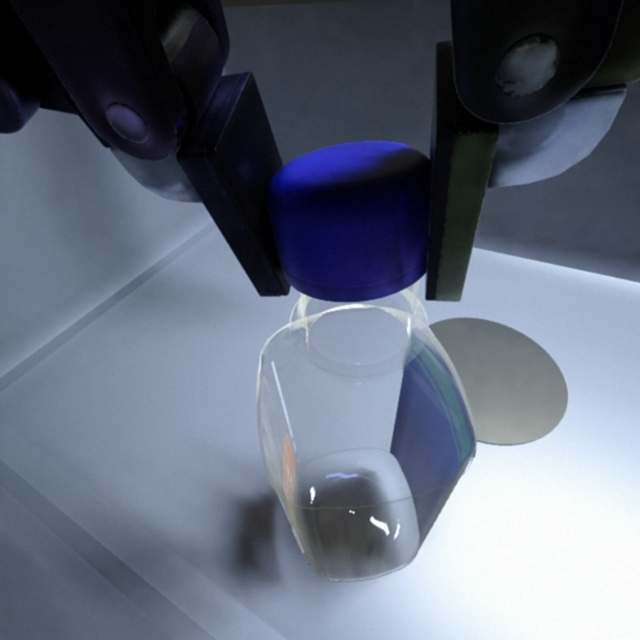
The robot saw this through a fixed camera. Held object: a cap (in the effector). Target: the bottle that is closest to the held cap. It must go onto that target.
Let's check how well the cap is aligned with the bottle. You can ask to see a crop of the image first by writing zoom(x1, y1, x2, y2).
zoom(240, 70, 560, 390)
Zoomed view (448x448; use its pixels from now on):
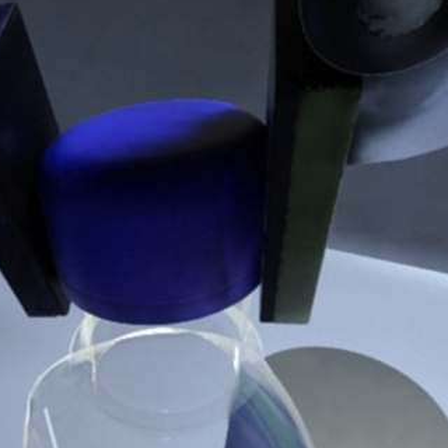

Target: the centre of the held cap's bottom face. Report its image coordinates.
x=162, y=263

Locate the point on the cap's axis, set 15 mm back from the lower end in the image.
x=152, y=163

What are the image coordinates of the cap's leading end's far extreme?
x=163, y=216

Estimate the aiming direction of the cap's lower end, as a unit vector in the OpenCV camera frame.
[0.15, 0.75, 0.65]

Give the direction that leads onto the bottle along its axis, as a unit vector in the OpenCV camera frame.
[0.07, 0.70, 0.71]

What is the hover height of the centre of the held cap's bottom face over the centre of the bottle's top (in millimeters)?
15 mm

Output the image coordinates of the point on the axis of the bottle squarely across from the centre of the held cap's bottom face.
x=166, y=269

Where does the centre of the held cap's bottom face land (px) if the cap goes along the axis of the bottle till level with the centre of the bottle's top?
x=161, y=333

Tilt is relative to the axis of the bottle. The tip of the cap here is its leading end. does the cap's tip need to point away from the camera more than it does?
yes

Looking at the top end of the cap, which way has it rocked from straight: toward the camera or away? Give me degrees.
Away from the camera, 4°

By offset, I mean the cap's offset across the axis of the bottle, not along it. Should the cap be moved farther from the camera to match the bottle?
No

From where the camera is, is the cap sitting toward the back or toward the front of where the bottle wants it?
back

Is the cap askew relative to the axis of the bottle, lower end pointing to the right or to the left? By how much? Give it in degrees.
right, 5°

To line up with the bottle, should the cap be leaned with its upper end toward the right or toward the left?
Its upper end should be leaned toward the right.
